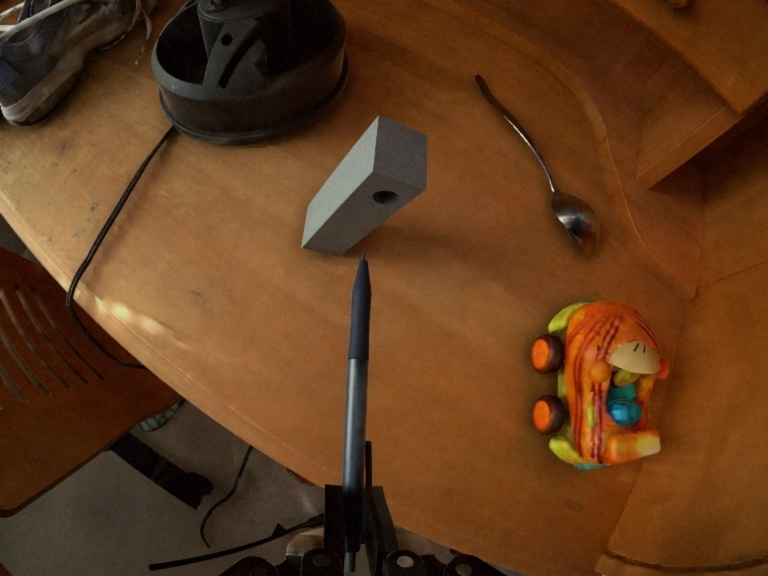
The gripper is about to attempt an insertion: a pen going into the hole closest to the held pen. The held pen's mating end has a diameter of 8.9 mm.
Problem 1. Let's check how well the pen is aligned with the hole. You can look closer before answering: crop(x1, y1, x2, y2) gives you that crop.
crop(290, 160, 470, 340)
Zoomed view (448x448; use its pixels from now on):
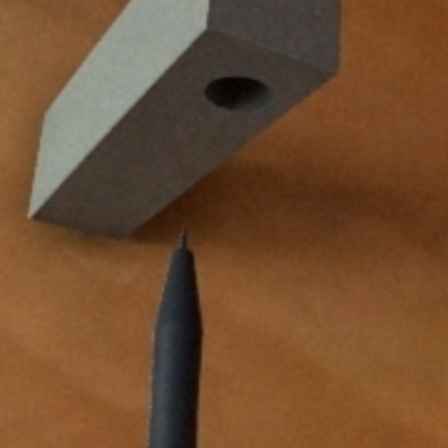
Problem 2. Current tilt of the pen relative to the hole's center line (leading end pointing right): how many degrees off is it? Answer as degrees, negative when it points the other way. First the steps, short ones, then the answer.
Leading end at (184,228)
30 mm back along its center line: (175,384)
If it were straight, that would be at (169,386)
The difference has a component of 5.8 px right
At about 5.69 px/mm, that's 5.8 / 5.69 = 1.0 mm
Its tail end leans asin(1.0 / 30) = 2° that way, so its leading end points left
=> -2
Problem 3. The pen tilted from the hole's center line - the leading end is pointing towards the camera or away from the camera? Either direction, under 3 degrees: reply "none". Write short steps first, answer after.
Leading end at (184,228)
30 mm back along its center line: (175,384)
If it were straight, that would be at (169,386)
The difference has a component of 2.3 px towards the camera
At about 1.2 px/mm, that's 2.3 / 1.2 = 1.9 mm
Its tail end leans asin(1.9 / 30) = 4° that way, so its leading end points away from the camera
=> away
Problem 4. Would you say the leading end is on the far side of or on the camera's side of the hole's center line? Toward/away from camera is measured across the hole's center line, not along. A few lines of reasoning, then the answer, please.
Leading end at (184,228), hole at (238,94)
Gap along the axis ≈ 25.8 mm
Pushed straight in, it lands at (196,108)
Its miss has a component of 17.6 px away from the camera
Scale that way ≈ 2.53 px/mm
Offset = 17.6 / 2.53 = 7.0 mm
=> far side
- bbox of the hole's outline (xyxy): [204, 76, 272, 110]
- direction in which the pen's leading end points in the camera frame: [0.03, -0.94, 0.34]
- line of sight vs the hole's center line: 60 degrees
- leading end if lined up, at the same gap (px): (228,218)
